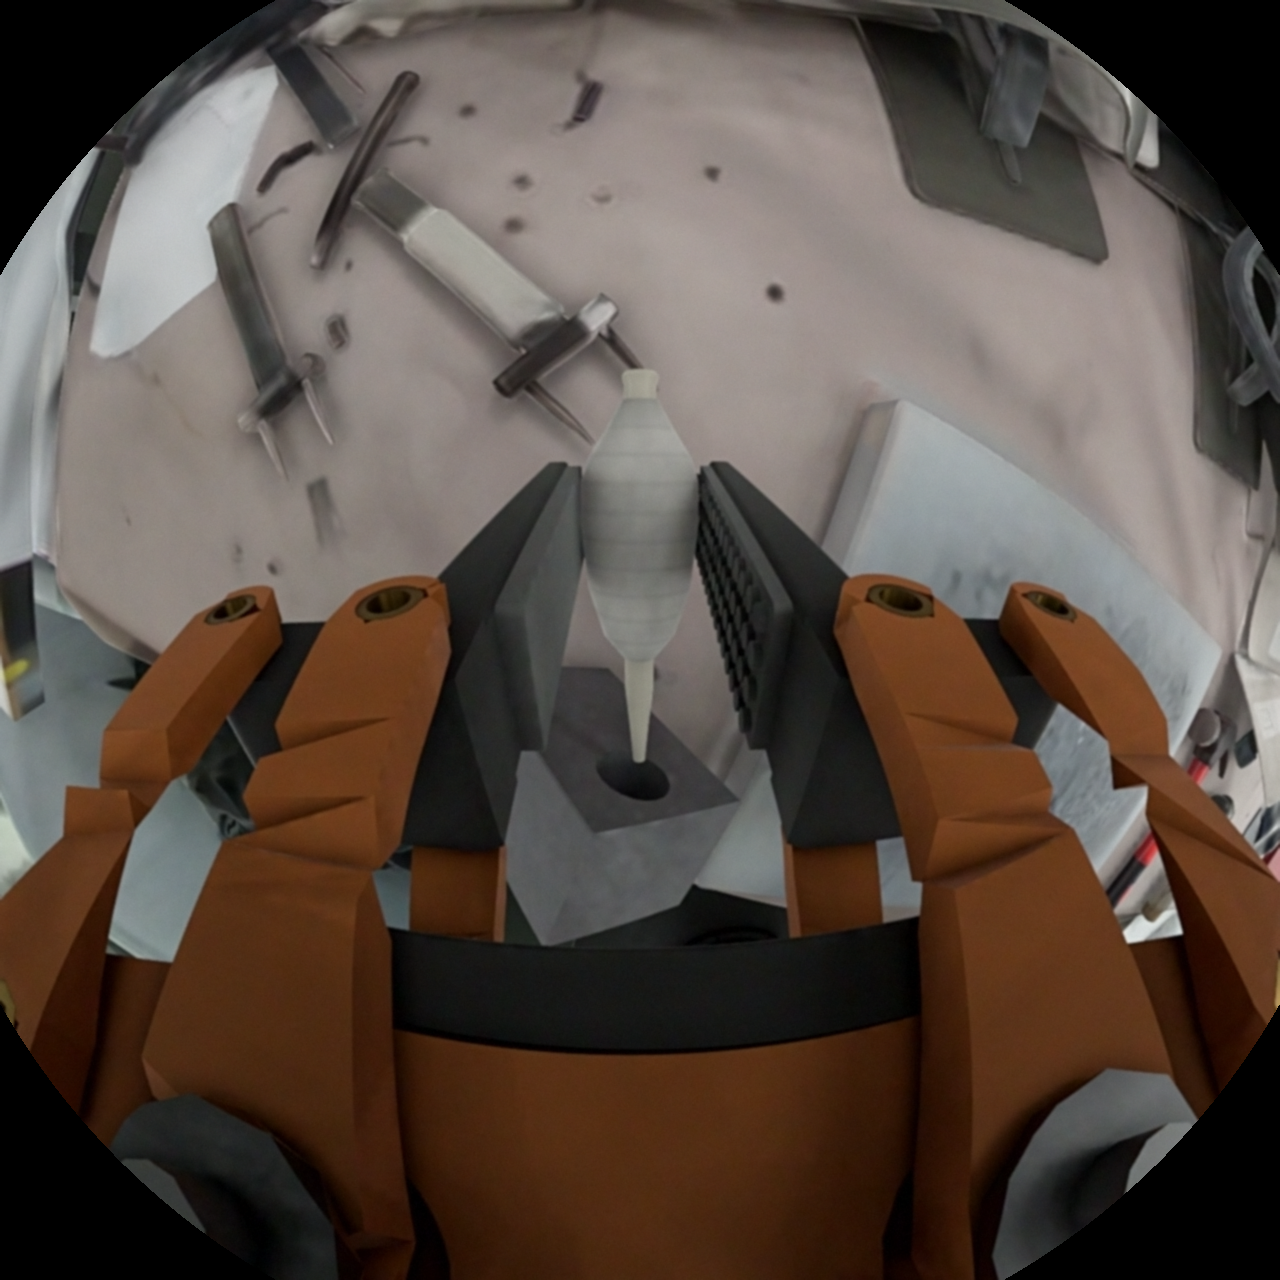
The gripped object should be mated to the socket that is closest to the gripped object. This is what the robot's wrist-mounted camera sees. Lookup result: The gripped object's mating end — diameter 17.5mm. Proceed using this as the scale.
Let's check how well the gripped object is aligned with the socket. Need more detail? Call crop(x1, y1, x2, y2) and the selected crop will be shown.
crop(530, 490, 890, 850)
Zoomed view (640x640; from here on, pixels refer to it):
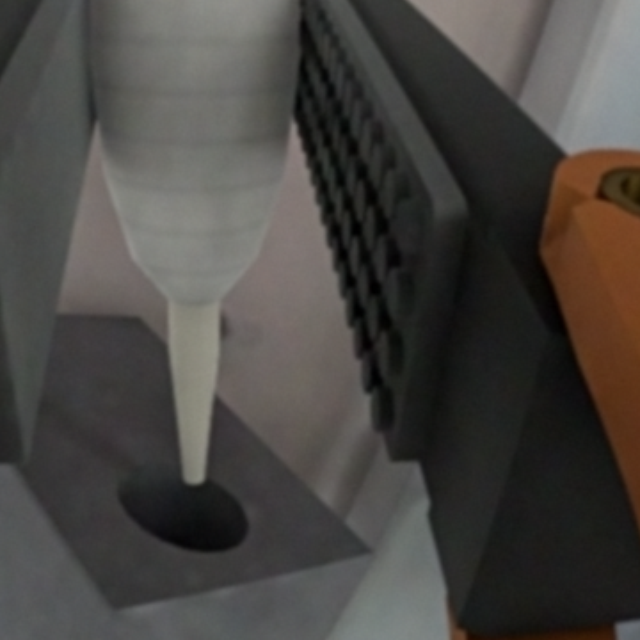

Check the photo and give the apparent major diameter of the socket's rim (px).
139 px

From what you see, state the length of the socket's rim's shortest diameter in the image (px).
76 px

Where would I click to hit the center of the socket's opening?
(183, 505)

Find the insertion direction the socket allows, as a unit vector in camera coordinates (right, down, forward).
[-0.34, 0.88, 0.33]

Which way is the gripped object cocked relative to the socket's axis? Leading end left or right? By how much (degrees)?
right, 19 deg

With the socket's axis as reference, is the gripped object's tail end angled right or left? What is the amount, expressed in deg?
left, 19 deg

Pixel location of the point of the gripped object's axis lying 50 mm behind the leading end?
(195, 125)

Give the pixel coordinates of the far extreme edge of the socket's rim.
(198, 472)

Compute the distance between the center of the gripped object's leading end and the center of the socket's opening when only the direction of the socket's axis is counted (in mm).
4 mm

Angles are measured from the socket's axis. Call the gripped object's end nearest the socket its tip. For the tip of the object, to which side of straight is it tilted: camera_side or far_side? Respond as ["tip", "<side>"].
["tip", "far_side"]

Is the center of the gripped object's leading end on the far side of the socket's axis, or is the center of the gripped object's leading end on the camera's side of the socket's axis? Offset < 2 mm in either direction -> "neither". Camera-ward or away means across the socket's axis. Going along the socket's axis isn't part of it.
neither

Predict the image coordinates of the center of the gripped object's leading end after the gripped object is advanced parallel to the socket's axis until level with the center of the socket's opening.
(183, 502)

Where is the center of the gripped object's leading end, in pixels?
(193, 478)

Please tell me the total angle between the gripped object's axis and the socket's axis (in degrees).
20 deg
